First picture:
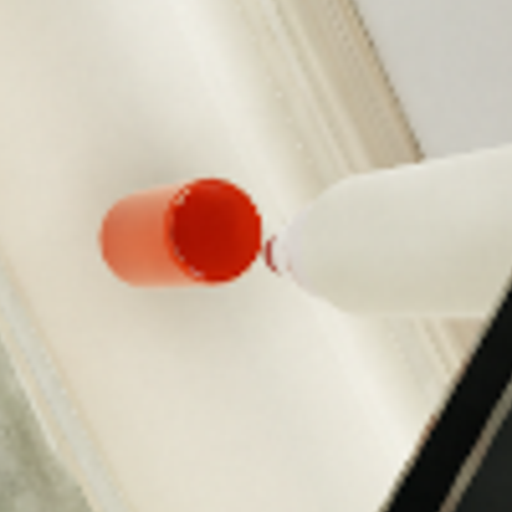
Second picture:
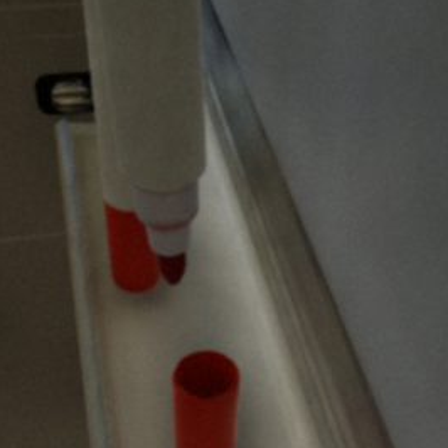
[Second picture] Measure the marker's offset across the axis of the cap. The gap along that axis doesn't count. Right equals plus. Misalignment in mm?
-4.1 mm
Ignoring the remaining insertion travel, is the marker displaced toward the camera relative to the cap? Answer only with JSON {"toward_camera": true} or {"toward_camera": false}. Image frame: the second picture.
{"toward_camera": true}
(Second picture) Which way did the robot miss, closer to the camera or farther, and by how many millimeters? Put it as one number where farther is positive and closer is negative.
-1.9 mm
